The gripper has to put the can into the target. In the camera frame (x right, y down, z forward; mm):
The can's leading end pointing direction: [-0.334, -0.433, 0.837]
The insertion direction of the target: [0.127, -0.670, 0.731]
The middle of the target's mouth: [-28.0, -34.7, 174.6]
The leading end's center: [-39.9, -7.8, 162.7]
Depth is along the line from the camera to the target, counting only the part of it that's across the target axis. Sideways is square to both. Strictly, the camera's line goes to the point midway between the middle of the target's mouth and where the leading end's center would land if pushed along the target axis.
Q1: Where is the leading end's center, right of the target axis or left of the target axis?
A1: Left
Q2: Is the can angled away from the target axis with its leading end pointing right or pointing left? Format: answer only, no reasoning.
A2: Left
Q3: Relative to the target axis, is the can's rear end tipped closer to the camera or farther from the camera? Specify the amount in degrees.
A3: Closer, 26 degrees
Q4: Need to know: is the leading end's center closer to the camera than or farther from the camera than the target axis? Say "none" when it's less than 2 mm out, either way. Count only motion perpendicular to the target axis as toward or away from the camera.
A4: Farther
